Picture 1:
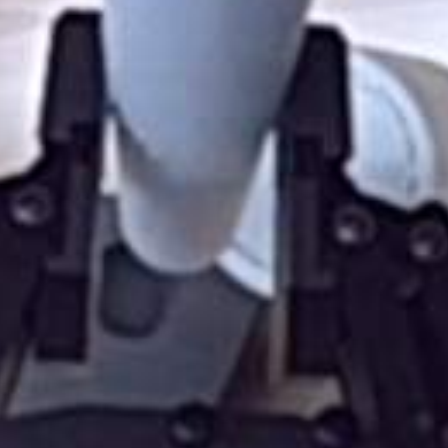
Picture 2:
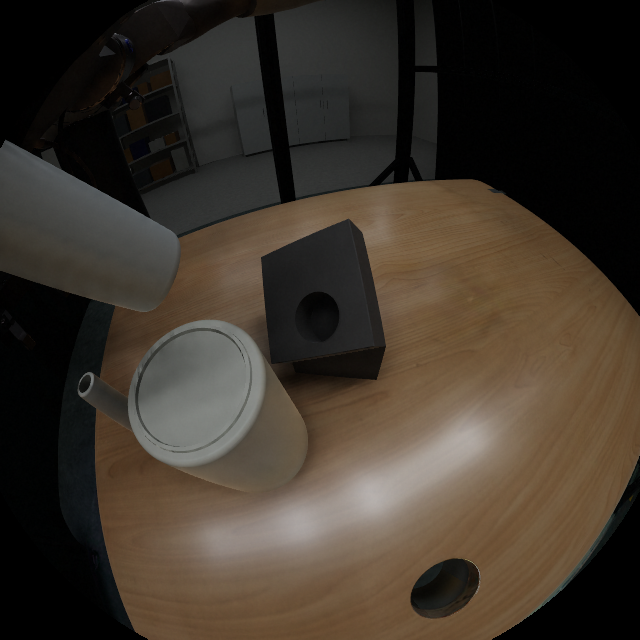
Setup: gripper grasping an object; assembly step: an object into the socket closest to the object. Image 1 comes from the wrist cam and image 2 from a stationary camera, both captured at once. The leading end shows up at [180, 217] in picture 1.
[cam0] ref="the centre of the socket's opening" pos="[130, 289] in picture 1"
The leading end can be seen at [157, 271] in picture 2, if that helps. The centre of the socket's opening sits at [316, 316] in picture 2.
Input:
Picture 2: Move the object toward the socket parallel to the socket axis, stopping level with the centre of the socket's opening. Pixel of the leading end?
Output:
[324, 311]
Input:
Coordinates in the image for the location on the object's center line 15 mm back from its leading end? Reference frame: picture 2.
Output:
[113, 254]
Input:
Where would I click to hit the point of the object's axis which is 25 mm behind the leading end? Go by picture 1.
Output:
[184, 183]
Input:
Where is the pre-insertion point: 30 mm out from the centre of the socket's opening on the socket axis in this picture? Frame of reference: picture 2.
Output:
[284, 310]
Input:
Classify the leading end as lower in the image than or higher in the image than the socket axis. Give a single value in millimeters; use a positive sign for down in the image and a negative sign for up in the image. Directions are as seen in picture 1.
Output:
-0.6
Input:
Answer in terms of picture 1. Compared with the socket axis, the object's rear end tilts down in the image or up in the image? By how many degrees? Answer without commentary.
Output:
1.5 degrees up
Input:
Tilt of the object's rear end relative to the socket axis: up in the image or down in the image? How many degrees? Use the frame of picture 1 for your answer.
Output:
1.5 degrees up
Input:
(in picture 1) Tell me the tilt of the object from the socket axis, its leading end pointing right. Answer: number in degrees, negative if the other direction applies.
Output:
10.9
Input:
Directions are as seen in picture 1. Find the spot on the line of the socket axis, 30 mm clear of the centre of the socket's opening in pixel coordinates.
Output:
[149, 273]
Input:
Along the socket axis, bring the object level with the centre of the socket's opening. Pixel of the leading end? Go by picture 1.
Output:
[110, 286]
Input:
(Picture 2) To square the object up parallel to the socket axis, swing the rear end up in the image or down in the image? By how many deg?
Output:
7.2 degrees down
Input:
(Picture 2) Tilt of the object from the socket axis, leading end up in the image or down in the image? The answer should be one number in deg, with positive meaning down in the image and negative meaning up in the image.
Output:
7.2
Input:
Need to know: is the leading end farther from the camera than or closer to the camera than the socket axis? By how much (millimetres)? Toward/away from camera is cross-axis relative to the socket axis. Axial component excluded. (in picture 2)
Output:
4.6 mm closer
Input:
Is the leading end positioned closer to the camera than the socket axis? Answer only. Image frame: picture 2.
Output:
Yes
